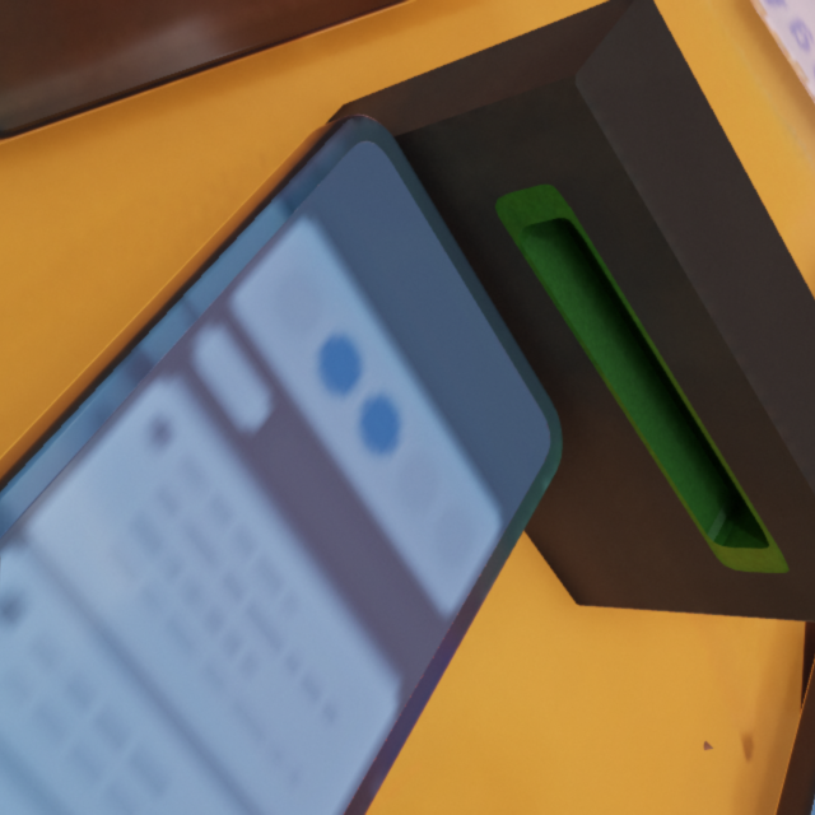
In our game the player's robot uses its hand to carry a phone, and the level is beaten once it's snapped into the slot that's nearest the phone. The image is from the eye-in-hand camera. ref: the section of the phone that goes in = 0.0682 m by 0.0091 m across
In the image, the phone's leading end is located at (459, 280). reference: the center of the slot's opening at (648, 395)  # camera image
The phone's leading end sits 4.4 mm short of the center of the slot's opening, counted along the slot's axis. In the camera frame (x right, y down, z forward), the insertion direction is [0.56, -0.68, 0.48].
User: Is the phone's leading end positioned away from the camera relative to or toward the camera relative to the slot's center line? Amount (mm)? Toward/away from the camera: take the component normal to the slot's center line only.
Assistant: 3.9 mm toward
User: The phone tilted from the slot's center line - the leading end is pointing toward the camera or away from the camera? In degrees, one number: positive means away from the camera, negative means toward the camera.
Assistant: +7
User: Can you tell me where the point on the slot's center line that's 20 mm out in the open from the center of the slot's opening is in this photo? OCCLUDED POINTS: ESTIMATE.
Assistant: (593, 484)
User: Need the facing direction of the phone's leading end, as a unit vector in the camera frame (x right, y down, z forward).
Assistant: [0.50, -0.63, 0.59]
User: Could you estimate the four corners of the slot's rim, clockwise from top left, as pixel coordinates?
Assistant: (511, 229), (569, 215), (774, 548), (714, 547)
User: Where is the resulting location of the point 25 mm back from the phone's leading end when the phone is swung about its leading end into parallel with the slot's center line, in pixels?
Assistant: (378, 386)
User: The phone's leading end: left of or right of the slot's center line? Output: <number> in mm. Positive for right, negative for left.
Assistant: -34.7
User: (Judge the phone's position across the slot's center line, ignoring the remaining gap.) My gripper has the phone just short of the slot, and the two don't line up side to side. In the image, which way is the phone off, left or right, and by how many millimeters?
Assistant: Left, 34.7 mm
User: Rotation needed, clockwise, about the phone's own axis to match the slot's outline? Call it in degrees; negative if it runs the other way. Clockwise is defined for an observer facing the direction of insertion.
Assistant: -1
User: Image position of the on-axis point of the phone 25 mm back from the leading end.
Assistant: (389, 377)
